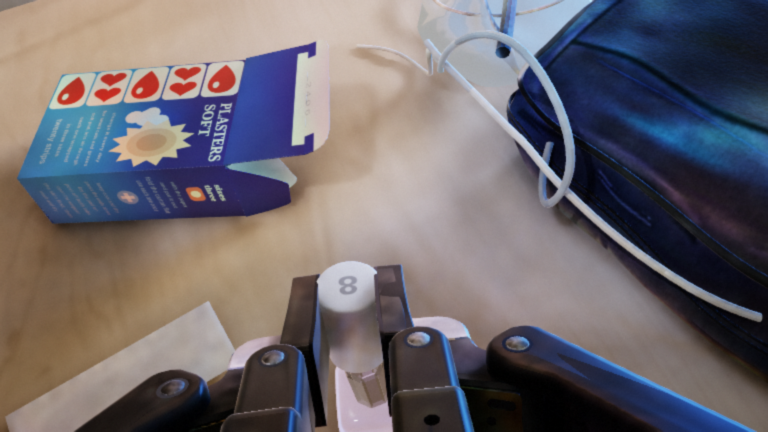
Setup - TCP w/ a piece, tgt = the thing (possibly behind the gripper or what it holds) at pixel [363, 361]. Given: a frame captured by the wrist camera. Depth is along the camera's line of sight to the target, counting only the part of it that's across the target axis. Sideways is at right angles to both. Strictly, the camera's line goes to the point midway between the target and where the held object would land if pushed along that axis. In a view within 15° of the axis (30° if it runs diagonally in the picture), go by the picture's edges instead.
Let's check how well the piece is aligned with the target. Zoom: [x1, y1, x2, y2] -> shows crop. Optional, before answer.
[250, 190, 440, 380]
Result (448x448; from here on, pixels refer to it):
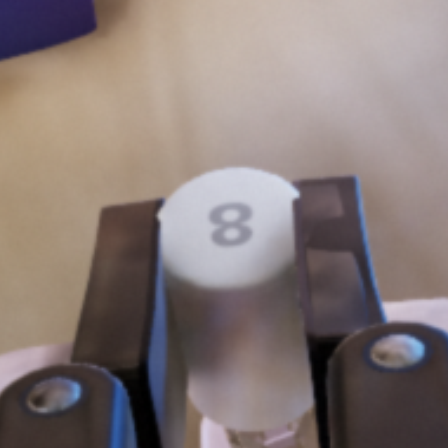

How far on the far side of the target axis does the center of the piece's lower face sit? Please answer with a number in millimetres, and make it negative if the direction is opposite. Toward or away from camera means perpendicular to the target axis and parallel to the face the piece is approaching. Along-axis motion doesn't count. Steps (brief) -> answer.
Lower end at (256,367), target at (267,405)
Gap along the axis ≈ 15.8 mm
Pushed straight on, it lands at (274,415)
Its miss has a component of 11.9 px nearer to the camera
Scale that way ≈ 7.23 px/mm
Offset = 11.9 / 7.23 = 1.6 mm
Answer: -1.6

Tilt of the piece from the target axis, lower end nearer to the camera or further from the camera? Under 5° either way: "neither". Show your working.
Lower end at (256,367)
20 mm back along its center line: (238,267)
If it were straight, that would be at (231,296)
The difference has a component of 26.8 px further from the camera
At about 8.05 px/mm, that's 26.8 / 8.05 = 3.3 mm
Its top leans asin(3.3 / 20) = 9° that way, so its lower end points nearer to the camera
Answer: nearer

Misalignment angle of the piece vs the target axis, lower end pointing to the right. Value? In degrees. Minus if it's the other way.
-6

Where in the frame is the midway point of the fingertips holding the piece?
(240,265)

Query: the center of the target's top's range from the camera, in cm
19.6 cm

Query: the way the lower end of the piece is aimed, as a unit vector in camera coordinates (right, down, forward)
[0.07, 0.71, 0.70]
